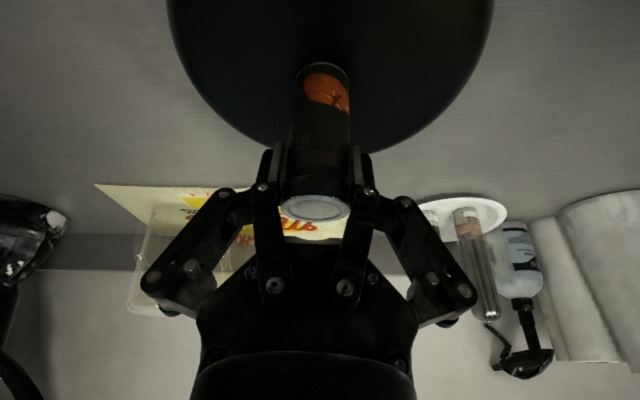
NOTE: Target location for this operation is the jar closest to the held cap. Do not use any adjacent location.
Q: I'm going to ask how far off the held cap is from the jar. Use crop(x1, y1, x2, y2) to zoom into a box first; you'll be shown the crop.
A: crop(260, 130, 370, 240)
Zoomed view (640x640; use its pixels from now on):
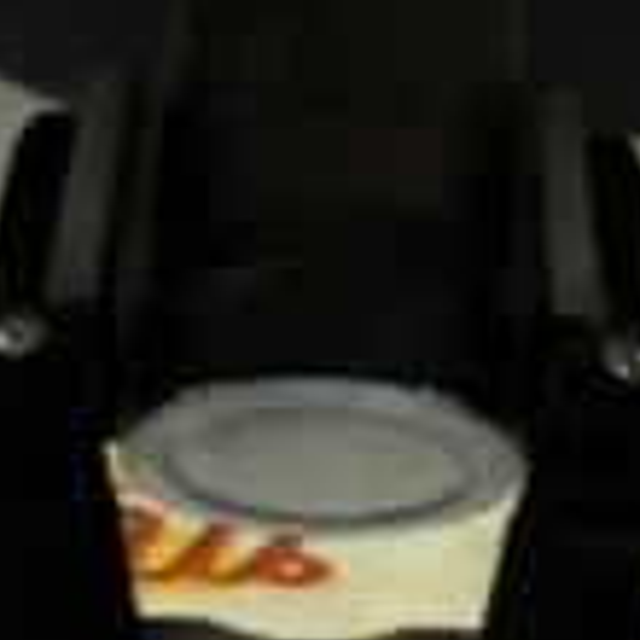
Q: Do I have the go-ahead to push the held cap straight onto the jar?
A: Not yet. Tilt the held cap's tail end 6° nearer to the camera, pivoting on its leading end. Move the held cap 0.7 mm to the right and 2.2 mm further from the camera. Then push it straight on.
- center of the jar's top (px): (333, 309)
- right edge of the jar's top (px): (526, 317)
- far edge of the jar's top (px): (329, 403)
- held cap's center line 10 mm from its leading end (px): (321, 444)
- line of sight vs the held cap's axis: 65°
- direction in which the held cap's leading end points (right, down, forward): [0.02, -0.92, 0.40]
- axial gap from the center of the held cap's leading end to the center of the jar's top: 6.9 mm
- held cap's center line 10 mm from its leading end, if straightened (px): (320, 440)
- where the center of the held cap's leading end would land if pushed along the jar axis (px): (327, 297)
